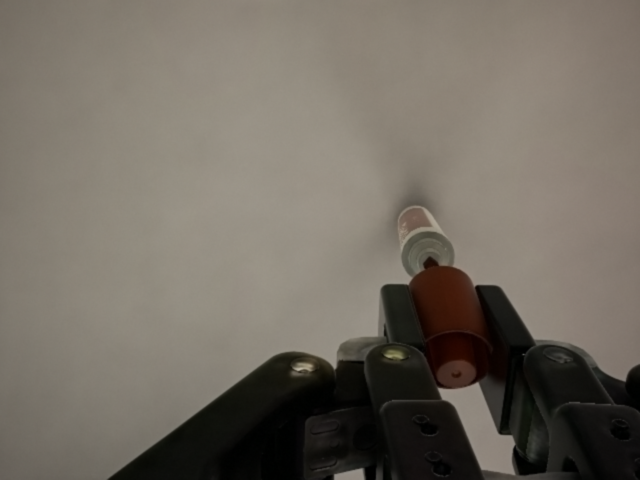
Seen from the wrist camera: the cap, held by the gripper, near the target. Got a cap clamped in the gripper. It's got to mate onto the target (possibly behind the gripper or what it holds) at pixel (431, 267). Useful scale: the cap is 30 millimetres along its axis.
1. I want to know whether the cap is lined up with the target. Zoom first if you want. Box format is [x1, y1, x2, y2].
[370, 240, 520, 390]
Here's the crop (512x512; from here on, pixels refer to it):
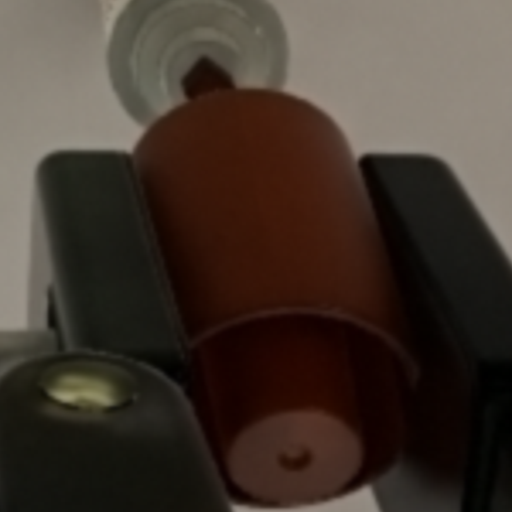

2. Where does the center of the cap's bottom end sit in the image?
x=238, y=178

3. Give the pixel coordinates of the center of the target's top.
x=210, y=92

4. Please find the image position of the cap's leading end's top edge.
x=249, y=84

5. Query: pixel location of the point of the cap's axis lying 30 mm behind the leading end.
x=294, y=455

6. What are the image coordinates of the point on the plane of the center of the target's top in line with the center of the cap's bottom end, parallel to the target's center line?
x=213, y=110

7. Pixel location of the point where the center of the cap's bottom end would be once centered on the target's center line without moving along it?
x=235, y=158

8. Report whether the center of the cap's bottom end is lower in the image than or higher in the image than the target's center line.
Lower

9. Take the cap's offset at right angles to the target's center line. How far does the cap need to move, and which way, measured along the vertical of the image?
1.6 mm toward the top

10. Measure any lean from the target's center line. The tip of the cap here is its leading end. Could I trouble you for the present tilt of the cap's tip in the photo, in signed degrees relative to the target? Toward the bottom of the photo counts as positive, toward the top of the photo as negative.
-25°

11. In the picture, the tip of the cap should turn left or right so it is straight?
right

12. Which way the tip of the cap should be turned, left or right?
It should be turned to the right.
